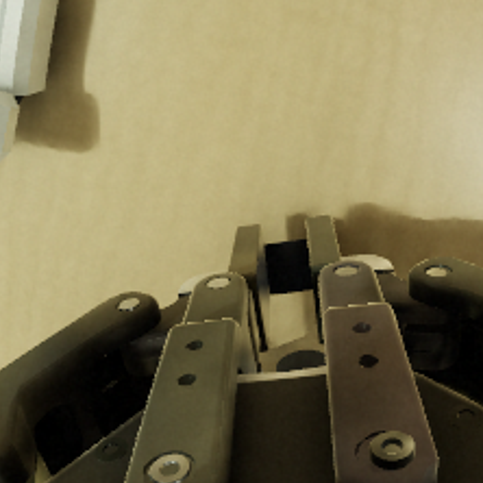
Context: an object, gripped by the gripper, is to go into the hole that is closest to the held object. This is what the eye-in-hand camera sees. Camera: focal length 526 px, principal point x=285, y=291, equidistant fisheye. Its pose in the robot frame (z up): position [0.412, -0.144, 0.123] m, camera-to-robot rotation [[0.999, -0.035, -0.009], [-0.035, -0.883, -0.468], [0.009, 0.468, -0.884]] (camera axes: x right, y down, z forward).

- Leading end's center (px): x=294, y=291
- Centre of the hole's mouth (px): x=303, y=365
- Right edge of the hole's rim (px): x=330, y=361
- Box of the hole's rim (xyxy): [276, 349, 330, 382]
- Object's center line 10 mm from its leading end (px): x=289, y=257
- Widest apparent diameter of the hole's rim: 54 px
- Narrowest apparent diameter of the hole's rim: 32 px
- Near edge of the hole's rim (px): x=305, y=381
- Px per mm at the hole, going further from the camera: 1.9
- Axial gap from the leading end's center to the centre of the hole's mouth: 22.0 mm
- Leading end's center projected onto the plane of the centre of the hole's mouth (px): x=302, y=351
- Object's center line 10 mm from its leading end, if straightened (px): x=289, y=260
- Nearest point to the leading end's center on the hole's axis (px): x=294, y=303
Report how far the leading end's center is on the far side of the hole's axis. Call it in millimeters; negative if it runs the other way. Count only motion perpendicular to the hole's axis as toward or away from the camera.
7.2
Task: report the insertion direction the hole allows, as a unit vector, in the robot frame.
[0.10, -1.00, 0.00]
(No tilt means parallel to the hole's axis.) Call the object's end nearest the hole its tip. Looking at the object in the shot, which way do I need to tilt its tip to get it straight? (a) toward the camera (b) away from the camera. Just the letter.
b
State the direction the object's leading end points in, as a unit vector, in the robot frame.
[0.10, -0.90, 0.42]
